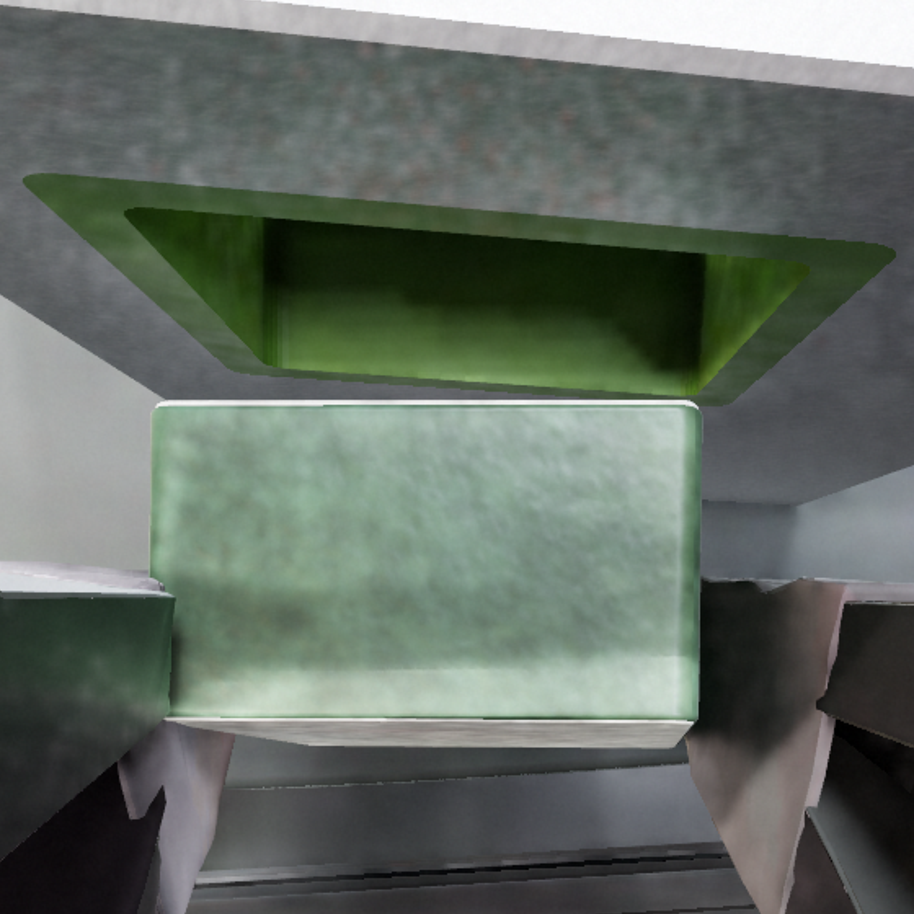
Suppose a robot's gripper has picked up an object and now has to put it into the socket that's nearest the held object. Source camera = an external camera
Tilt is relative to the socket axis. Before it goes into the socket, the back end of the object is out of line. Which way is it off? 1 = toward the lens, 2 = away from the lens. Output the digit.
1

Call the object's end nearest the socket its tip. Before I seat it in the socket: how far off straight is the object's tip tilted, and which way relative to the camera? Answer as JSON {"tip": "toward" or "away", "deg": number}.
{"tip": "away", "deg": 9}

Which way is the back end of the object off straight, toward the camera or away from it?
Toward the camera, by 9°.

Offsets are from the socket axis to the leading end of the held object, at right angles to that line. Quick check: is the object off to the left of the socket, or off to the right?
It's off to the left.

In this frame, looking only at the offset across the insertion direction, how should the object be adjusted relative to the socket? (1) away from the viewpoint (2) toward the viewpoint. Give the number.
2

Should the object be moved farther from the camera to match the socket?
No
